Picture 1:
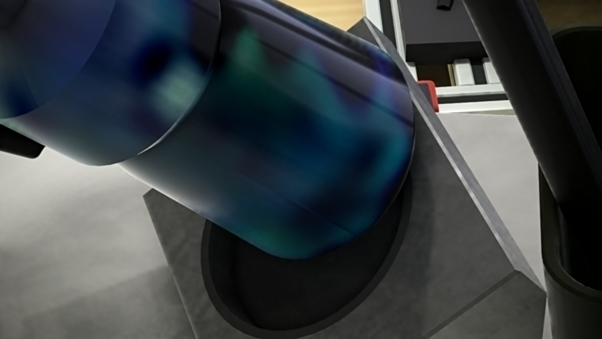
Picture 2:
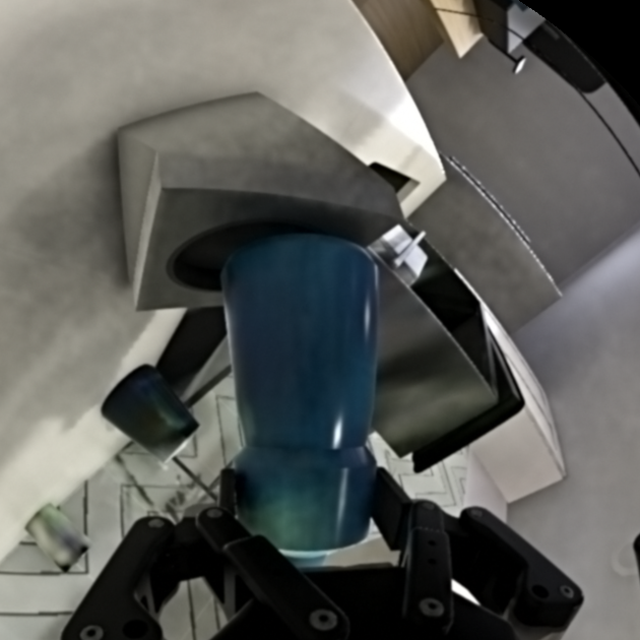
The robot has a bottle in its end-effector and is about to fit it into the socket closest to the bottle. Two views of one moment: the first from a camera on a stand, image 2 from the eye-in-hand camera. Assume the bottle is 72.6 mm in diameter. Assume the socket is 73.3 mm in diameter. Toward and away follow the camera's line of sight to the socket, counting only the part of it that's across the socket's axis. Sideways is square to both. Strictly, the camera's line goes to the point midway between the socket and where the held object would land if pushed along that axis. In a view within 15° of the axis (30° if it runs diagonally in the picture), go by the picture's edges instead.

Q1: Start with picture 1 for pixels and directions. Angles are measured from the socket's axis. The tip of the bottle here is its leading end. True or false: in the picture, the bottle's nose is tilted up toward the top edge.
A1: True
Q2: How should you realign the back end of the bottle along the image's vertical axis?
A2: Tilt it up
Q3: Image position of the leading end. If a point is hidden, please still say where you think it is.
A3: (325, 151)
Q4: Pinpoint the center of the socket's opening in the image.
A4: (301, 220)
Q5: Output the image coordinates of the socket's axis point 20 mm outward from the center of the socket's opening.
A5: (265, 194)
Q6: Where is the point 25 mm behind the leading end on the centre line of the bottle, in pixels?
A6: (276, 126)
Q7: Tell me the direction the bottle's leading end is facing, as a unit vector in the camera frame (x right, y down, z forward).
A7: [0.60, 0.29, 0.75]
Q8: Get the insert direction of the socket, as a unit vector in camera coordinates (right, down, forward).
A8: [0.55, 0.41, 0.73]
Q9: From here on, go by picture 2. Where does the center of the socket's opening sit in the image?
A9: (250, 261)
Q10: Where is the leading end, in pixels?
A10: (299, 265)
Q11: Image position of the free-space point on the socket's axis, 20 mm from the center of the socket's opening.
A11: (257, 299)
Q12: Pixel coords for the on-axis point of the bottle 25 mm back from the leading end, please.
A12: (302, 316)
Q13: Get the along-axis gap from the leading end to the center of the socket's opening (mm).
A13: 6.5
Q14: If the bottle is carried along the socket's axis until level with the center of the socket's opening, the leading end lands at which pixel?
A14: (296, 253)
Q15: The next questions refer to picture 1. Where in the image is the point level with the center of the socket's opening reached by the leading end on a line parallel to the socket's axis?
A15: (336, 160)
